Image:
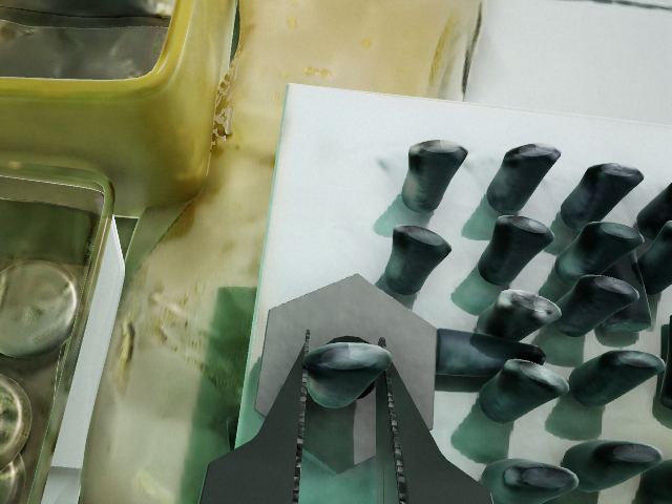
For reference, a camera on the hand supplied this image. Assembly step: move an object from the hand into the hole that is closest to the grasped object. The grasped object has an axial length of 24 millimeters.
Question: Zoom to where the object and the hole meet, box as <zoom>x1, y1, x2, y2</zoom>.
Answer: <zoom>260, 250, 450, 440</zoom>
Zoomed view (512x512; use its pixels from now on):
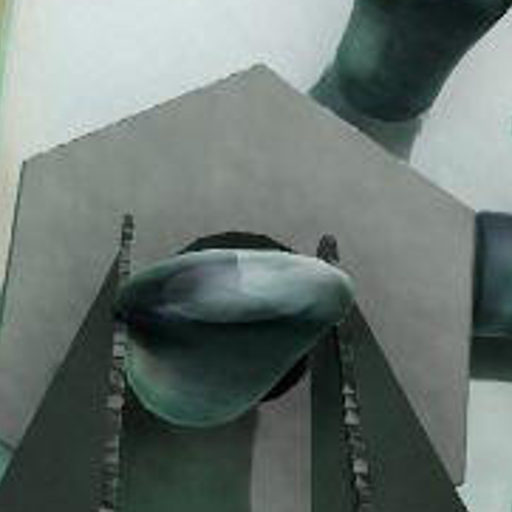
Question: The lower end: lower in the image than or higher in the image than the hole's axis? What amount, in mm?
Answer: 3.0 mm lower
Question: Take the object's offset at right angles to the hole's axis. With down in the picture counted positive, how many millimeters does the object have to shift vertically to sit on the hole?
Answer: -3.0 mm
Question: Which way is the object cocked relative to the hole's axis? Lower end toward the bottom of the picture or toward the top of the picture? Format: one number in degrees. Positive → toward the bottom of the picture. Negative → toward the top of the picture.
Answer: -1.9
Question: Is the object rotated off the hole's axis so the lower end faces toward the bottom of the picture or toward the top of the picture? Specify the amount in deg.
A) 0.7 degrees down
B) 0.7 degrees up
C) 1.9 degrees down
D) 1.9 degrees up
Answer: D
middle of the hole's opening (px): [237, 315]
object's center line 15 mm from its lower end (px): [221, 318]
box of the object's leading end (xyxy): [122, 274, 272, 426]
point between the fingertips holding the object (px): [223, 236]
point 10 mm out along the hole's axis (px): [248, 289]
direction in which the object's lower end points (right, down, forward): [-0.10, 0.33, 0.94]
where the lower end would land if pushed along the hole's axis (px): [196, 355]
